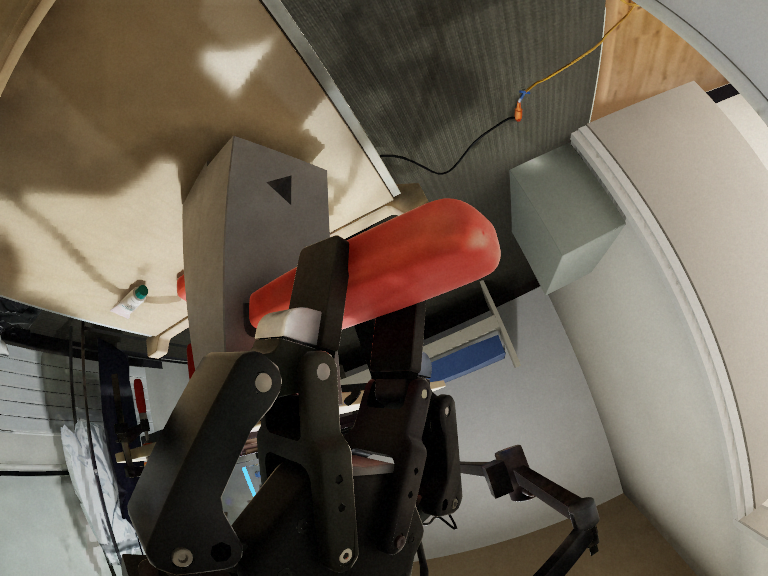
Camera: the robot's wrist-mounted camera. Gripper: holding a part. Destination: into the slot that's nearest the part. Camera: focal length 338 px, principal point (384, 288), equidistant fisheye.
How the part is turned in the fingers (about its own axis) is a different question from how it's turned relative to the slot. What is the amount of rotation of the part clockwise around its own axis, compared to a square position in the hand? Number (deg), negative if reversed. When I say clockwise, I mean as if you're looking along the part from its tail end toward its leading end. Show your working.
Across its leading end, its midline runs from (287, 298) to (287, 335)
Square in the fingers, that would run from (289, 298) to (285, 335)
So it's rolled about 7° anticlockwise
So: -7
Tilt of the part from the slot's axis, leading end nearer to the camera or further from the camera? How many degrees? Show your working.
Leading end at (287, 316)
50 mm back along its center line: (358, 285)
If it were straight, that would be at (359, 299)
The difference has a component of 3.7 px further from the camera
At about 1.75 px/mm, that's 3.7 / 1.75 = 2.1 mm
Its tail end leans asin(2.1 / 50) = 2° that way, so its leading end points nearer to the camera
So: nearer, 2°
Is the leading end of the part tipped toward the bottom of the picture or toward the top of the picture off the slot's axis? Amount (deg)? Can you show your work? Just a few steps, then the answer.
Leading end at (287, 316)
50 mm back along its center line: (358, 285)
If it were straight, that would be at (359, 299)
The difference has a component of 14.7 px toward the top of the picture
At about 2.57 px/mm, that's 14.7 / 2.57 = 5.7 mm
Its tail end leans asin(5.7 / 50) = 7° that way, so its leading end points toward the bottom of the picture
So: down, 7°
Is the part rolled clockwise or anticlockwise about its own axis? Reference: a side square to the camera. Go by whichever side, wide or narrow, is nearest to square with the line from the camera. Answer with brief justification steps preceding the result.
Across its leading end, its midline runs from (287, 298) to (287, 335)
Square to the camera, that would run from (279, 298) to (295, 334)
So it's rolled about 29° clockwise
So: clockwise
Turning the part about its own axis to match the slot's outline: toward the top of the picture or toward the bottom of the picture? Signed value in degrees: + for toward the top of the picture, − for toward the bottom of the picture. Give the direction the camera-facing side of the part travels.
-8
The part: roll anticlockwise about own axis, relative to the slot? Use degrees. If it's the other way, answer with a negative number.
-8
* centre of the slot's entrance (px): (285, 316)
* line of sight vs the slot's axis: 34°
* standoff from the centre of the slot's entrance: 2.0 mm
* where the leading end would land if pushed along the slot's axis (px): (285, 317)
